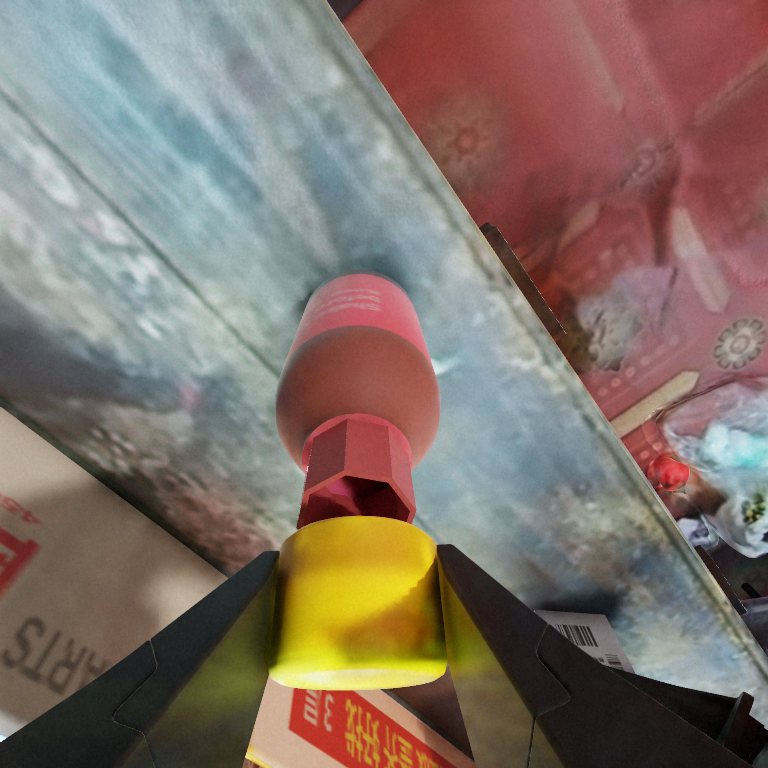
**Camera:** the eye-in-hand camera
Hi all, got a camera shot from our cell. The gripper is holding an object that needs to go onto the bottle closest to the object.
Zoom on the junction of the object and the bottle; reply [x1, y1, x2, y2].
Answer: [160, 388, 540, 768]
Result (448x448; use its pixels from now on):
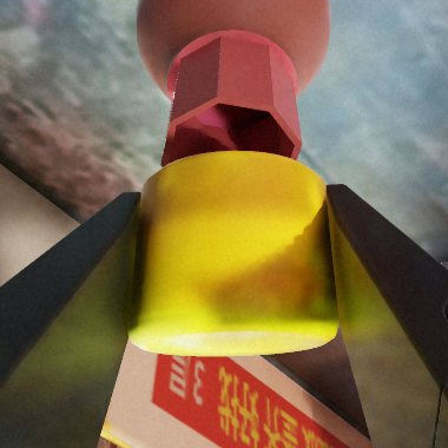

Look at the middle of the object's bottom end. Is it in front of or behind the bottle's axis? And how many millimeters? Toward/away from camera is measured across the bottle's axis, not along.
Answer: 0 mm

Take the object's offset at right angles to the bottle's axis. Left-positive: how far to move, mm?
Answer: 1 mm

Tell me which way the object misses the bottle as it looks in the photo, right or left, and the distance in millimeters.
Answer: Right, 1 millimeter

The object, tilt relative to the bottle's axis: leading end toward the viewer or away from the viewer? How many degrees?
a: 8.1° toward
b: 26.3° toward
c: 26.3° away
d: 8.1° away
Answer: b

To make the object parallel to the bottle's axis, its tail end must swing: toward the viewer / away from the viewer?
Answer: toward
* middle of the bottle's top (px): [231, 154]
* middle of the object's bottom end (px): [234, 182]
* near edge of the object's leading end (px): [236, 146]
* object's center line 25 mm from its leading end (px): [234, 335]
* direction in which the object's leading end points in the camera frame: [-0.03, -0.79, 0.61]
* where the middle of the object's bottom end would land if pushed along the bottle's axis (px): [235, 154]
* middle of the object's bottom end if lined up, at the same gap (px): [230, 182]
